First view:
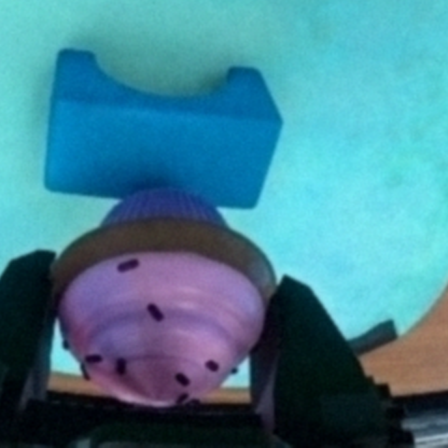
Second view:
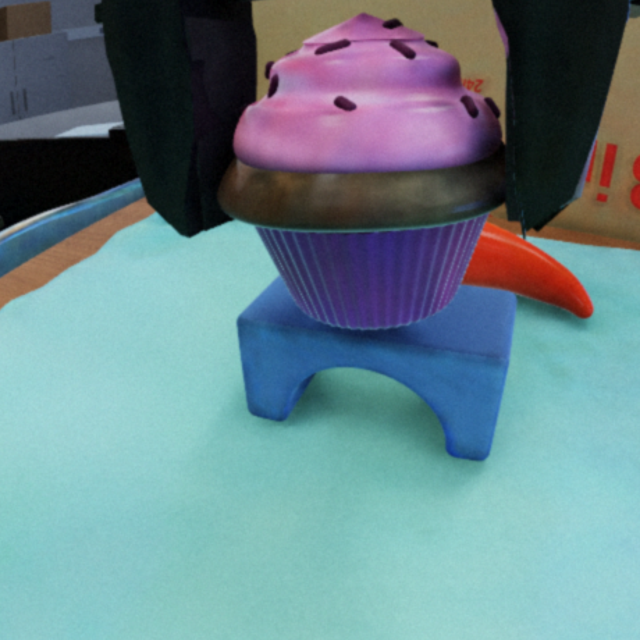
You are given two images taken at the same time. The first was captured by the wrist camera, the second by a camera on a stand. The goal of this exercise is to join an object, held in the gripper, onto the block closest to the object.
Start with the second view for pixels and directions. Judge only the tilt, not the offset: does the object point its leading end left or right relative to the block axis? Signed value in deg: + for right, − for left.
4.3
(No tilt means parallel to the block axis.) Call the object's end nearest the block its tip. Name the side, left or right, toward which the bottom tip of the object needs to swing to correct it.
left
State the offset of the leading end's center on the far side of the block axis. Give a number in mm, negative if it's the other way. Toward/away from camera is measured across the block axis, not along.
-14.6
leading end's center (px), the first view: [163, 230]
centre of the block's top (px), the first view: [163, 162]
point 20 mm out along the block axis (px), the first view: [168, 215]
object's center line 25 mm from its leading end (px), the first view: [161, 305]
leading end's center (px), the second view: [375, 291]
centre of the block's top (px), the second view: [384, 300]
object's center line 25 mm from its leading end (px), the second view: [369, 162]
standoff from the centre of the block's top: 9.7 mm
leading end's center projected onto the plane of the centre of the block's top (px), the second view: [374, 335]
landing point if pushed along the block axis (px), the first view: [161, 205]
